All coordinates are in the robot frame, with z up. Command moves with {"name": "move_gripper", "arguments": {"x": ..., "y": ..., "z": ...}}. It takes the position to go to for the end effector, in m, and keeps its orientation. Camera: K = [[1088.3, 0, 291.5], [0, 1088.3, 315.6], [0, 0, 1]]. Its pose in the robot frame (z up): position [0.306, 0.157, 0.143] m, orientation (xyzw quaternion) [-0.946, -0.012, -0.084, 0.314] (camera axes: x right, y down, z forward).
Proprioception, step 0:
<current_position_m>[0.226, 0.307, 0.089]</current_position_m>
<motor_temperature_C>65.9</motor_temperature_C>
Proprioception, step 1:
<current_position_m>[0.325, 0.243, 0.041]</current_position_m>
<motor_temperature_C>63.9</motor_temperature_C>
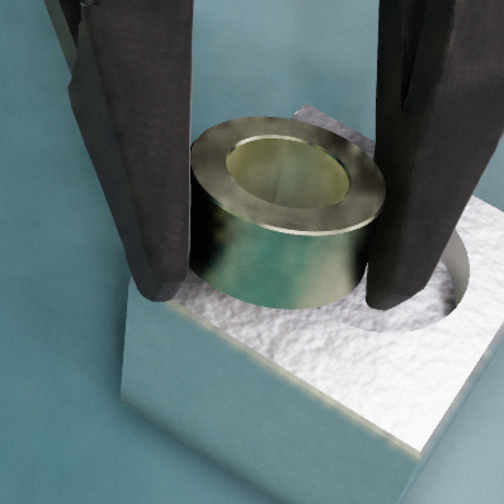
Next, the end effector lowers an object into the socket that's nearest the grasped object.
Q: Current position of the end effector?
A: [0.325, 0.243, 0.041]
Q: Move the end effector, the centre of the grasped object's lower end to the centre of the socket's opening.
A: {"name": "move_gripper", "arguments": {"x": 0.341, "y": 0.248, "z": 0.035}}
